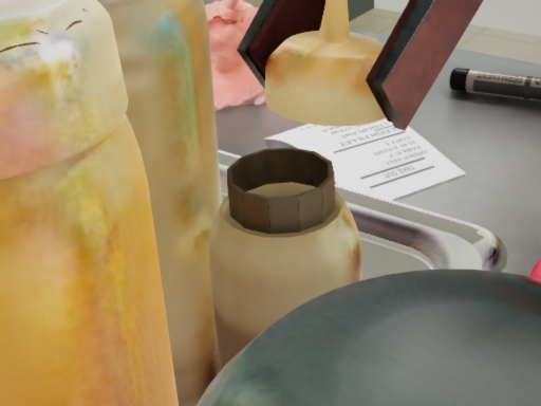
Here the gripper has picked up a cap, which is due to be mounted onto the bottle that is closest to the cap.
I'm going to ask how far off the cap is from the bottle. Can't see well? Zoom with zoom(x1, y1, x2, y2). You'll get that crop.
zoom(190, 0, 500, 310)
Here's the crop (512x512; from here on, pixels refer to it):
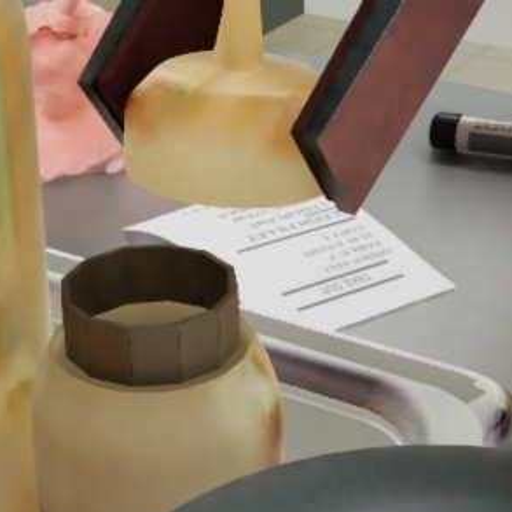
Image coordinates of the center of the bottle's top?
(148, 283)
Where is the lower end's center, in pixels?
(231, 171)
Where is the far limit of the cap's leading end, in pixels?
(227, 135)
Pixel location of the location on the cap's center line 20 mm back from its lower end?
(237, 70)
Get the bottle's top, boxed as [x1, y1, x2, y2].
[62, 244, 236, 327]
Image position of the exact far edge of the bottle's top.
(149, 243)
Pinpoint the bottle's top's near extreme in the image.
(148, 328)
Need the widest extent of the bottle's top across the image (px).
174
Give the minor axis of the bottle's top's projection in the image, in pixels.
82
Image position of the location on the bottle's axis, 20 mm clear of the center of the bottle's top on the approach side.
(143, 193)
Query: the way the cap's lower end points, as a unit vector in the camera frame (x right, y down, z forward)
[-0.03, 0.89, 0.45]
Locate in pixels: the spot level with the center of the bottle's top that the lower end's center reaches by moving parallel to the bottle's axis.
(234, 280)
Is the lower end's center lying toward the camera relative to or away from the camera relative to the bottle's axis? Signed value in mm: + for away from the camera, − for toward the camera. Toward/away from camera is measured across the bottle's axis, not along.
0
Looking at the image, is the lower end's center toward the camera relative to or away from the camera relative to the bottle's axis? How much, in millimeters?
0 mm
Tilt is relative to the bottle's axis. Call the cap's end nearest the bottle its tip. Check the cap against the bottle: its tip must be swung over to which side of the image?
Right
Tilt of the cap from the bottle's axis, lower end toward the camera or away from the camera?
Toward
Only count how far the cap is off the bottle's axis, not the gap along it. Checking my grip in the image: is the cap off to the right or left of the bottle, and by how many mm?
Right, 17 mm
